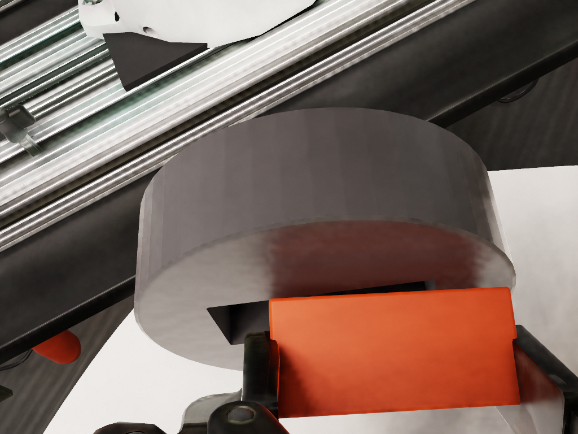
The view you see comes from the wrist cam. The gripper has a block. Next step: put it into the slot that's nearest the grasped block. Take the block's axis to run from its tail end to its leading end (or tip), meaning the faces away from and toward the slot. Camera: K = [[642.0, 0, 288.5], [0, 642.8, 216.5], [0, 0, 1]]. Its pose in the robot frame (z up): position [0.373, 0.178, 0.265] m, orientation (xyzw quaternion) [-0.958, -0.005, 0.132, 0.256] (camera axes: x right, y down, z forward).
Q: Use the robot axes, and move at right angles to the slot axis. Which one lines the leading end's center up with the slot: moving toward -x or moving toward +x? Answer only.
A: -x

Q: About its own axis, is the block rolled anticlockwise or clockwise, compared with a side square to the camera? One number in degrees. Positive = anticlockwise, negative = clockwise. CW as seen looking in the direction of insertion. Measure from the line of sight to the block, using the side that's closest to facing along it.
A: -10

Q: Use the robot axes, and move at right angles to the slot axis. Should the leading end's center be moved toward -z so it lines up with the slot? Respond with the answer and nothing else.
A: yes

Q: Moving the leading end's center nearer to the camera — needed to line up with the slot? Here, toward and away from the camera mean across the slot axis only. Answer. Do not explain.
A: no

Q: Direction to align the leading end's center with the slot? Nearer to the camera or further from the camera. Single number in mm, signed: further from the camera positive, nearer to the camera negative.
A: 15.9

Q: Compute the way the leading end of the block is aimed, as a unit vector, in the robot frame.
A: [-0.06, 0.96, 0.26]

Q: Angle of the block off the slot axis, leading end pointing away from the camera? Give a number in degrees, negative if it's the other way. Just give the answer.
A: -16

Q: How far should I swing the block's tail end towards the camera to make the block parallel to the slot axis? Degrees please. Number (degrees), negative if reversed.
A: 16

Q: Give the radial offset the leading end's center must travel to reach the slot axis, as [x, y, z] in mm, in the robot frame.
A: [-17.5, -2.6, -13.9]

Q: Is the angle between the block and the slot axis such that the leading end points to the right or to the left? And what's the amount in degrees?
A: 3° right

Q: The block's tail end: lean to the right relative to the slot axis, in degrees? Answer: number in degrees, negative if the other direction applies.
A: -3

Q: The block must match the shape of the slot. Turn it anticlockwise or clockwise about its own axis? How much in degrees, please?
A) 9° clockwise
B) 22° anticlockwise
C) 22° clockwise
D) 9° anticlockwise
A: D

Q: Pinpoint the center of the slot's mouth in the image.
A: [324, 315]

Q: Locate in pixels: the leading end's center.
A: [381, 299]

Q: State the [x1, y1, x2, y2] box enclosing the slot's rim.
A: [205, 279, 436, 345]

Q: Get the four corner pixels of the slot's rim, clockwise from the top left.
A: [205, 307], [436, 279], [431, 321], [230, 345]

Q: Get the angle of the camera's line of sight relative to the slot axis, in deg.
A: 68

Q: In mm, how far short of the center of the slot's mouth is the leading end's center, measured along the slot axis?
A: 4.1 mm

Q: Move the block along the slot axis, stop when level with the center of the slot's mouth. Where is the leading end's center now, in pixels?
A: [379, 285]

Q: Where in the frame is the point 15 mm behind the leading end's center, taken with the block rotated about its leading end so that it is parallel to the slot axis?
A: [390, 355]

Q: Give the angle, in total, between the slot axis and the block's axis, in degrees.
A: 16
